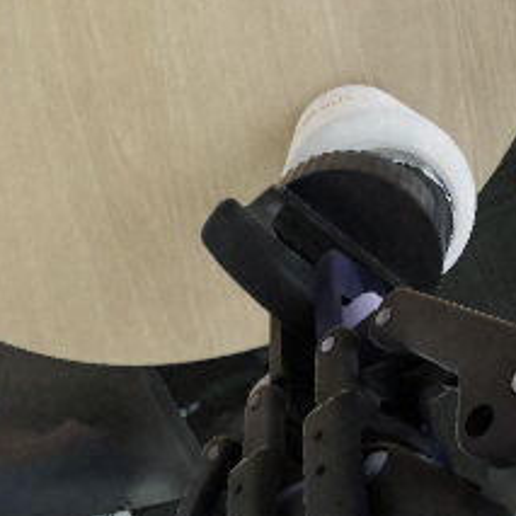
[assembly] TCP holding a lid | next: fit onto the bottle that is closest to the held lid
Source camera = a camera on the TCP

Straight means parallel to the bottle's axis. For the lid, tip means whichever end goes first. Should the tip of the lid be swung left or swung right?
It should be swung left.
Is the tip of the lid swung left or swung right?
It's swung right.
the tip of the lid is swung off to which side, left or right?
right
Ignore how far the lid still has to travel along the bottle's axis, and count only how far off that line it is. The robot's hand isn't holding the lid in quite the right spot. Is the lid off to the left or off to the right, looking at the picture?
It's off to the left.
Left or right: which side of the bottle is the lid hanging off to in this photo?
left
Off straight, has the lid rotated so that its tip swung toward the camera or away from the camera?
Toward the camera
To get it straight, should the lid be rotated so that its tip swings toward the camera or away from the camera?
Away from the camera
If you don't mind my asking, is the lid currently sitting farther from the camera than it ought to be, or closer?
closer
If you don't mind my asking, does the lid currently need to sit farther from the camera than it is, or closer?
farther
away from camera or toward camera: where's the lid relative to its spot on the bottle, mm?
toward camera, 6 mm
